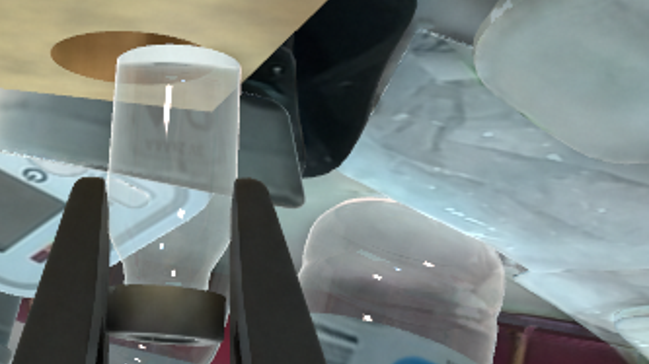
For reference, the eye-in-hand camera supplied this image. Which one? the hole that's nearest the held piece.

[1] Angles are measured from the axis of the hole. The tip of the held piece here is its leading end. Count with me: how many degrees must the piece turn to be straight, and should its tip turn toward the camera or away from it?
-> 2 degrees, toward the camera.
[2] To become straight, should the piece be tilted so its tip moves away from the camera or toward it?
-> It should be tilted so its tip moves toward the camera.
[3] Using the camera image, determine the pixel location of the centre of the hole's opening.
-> (133, 59)
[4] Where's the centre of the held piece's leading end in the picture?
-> (178, 66)
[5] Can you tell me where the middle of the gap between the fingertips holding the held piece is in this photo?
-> (169, 196)
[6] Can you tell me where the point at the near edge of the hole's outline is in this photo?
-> (132, 31)
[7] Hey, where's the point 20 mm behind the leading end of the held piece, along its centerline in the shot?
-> (169, 219)
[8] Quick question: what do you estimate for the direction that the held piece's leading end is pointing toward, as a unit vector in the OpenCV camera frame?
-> [0.08, -0.94, 0.34]
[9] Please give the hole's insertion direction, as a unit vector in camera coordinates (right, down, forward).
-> [0.07, -0.95, 0.31]
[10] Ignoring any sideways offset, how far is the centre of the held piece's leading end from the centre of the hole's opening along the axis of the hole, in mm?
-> 0.5 mm
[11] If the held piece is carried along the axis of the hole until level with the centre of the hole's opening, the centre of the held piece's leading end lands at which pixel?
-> (178, 62)
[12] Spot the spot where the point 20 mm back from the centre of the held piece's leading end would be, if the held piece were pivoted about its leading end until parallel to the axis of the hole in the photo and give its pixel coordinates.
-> (171, 220)
